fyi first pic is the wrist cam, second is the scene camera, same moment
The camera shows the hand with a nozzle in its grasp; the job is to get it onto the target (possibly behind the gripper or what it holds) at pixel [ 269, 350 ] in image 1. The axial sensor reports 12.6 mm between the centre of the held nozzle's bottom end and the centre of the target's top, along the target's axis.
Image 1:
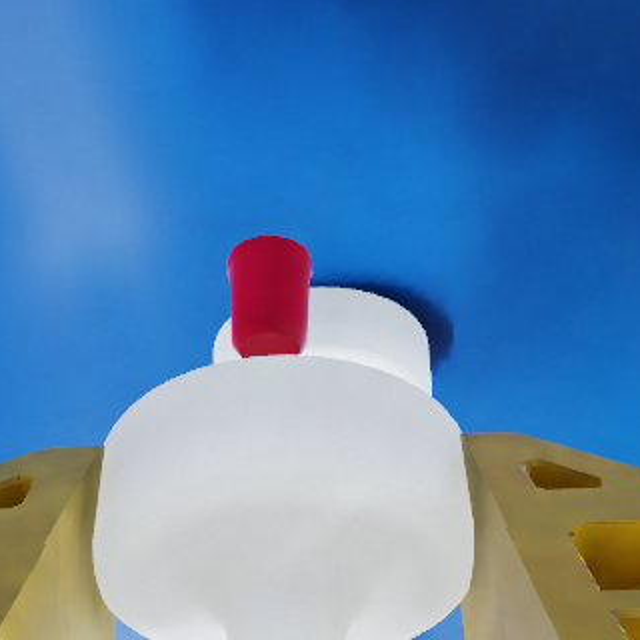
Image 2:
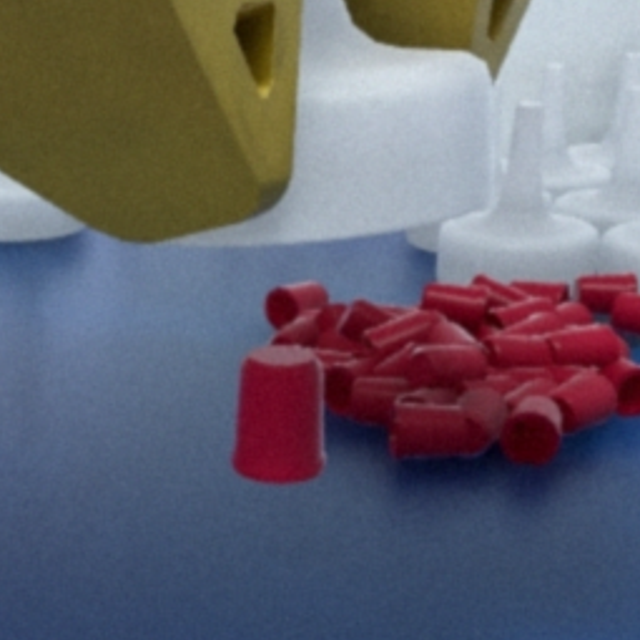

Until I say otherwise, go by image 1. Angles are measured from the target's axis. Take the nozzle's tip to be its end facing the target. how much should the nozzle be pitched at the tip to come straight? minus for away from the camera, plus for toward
+6°
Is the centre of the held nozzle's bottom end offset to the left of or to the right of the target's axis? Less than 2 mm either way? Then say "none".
none
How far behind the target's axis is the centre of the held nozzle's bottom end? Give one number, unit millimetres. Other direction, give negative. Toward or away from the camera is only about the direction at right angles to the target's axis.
0
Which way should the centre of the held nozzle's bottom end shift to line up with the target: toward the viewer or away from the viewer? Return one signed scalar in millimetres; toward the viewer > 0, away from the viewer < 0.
0
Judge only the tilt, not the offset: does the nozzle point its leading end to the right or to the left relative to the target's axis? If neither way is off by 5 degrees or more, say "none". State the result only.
none
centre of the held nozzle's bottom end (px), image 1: (286, 470)
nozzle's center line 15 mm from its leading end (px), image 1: (287, 625)
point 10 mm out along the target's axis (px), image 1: (268, 442)
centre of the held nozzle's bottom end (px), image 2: (299, 209)
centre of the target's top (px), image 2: (281, 354)
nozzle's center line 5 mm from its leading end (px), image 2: (295, 149)
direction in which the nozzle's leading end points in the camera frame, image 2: [0.10, 0.94, 0.32]
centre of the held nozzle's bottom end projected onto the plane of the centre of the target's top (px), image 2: (294, 351)
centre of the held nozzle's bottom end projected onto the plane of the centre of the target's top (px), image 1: (286, 352)
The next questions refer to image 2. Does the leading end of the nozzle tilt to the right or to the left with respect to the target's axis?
right
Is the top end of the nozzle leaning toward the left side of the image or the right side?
Left side
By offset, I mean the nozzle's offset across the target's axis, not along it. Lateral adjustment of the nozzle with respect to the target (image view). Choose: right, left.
Left
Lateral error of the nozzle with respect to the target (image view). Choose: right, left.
Right
